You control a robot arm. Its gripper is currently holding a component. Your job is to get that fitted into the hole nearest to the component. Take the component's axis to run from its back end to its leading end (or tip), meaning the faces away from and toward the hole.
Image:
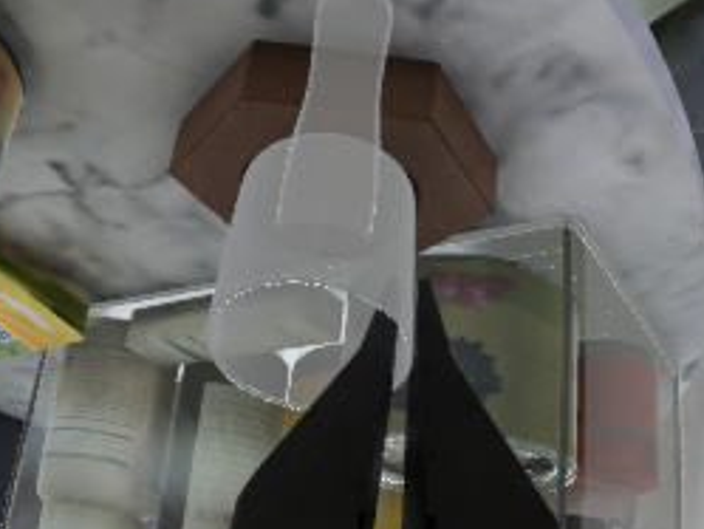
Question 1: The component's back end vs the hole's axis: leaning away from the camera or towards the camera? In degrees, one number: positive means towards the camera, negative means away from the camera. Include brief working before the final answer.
If it were straight, the component would be seen about 60° from end-on
It's seen about 44° from end-on
Its back end leans 60 - 44 = 16° towards the camera, so its leading end points away from the camera
Final answer: 16
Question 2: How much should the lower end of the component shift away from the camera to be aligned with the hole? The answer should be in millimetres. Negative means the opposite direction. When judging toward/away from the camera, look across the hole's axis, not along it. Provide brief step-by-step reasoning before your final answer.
Leading end at (328, 196), hole at (330, 193)
Gap along the axis ≈ 8.5 mm
Pushed straight in, it lands at (332, 168)
Its miss has a component of 25.7 px towards the camera
Scale that way ≈ 1.98 px/mm
Offset = 25.7 / 1.98 = 13.0 mm
Final answer: 13.0
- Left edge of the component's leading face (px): (242, 184)
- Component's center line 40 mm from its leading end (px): (310, 322)
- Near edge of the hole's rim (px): (338, 143)
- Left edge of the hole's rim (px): (239, 181)
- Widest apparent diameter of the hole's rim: 182 px
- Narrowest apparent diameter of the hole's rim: 94 px
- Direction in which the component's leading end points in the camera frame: [0.03, -0.76, 0.64]
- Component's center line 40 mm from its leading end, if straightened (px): (307, 345)
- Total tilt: 16°
